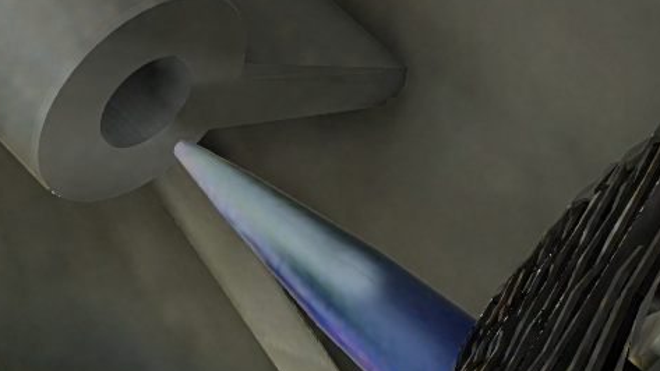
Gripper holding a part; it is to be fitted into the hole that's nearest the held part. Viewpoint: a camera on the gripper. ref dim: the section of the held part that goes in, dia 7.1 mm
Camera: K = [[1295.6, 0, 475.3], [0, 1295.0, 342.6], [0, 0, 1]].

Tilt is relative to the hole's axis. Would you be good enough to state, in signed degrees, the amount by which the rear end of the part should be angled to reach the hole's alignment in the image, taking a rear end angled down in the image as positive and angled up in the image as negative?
+4°

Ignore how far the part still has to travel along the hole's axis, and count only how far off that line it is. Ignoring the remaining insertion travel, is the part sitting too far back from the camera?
No.

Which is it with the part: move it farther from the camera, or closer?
Move it farther from the camera, 3.3 mm.

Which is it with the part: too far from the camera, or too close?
Too close to the camera, 3.3 mm.
